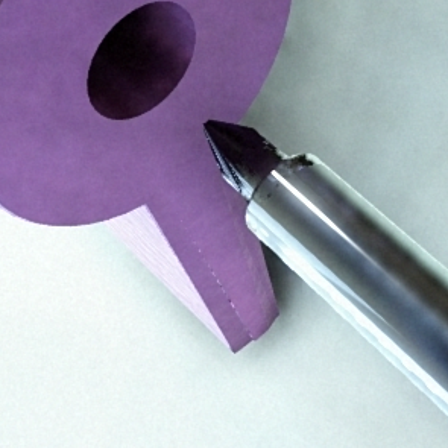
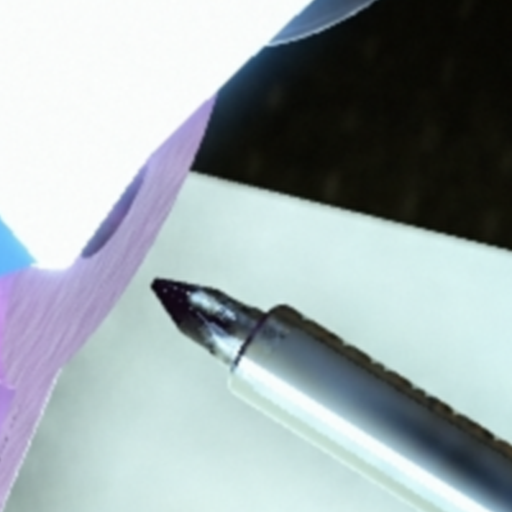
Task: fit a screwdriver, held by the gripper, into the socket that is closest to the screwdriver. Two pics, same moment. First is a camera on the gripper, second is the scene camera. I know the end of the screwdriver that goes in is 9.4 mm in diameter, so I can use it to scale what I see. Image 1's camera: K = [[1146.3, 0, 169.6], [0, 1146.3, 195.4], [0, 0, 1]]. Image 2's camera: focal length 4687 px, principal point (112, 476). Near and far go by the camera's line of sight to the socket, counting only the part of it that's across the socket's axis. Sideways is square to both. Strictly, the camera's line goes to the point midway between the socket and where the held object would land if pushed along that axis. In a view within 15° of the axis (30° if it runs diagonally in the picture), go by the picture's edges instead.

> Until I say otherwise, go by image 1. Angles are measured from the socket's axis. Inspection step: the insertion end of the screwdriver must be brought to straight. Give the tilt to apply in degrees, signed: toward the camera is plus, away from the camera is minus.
-5°
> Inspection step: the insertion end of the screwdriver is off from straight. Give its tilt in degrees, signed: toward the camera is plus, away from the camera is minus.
5°
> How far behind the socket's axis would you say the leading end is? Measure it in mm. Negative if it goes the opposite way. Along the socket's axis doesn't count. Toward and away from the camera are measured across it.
7
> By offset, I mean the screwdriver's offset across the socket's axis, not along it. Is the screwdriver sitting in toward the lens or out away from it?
out
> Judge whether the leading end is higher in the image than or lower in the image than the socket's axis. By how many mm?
Lower, 1 mm
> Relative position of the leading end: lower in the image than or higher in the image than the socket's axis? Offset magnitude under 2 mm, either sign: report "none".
none
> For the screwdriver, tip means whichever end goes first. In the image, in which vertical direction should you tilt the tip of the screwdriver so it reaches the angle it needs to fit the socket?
Down
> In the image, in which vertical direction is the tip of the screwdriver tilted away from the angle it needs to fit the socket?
Up
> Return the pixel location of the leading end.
(206, 124)
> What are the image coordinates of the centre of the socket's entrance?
(142, 62)
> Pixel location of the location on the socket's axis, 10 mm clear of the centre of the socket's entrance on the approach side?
(205, 113)
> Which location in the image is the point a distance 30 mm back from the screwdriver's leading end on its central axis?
(422, 318)
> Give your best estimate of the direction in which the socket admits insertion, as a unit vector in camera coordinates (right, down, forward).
[-0.61, -0.56, 0.57]
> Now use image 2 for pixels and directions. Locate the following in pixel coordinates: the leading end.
(153, 281)
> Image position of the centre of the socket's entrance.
(116, 191)
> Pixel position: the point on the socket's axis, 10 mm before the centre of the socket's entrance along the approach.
(212, 240)
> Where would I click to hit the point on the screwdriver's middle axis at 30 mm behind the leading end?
(430, 455)
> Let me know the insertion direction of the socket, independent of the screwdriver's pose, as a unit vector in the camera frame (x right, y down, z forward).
[-0.86, -0.45, 0.24]
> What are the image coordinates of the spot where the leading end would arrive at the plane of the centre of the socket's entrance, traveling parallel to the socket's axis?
(97, 252)
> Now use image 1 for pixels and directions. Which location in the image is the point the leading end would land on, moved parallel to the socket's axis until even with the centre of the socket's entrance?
(170, 94)
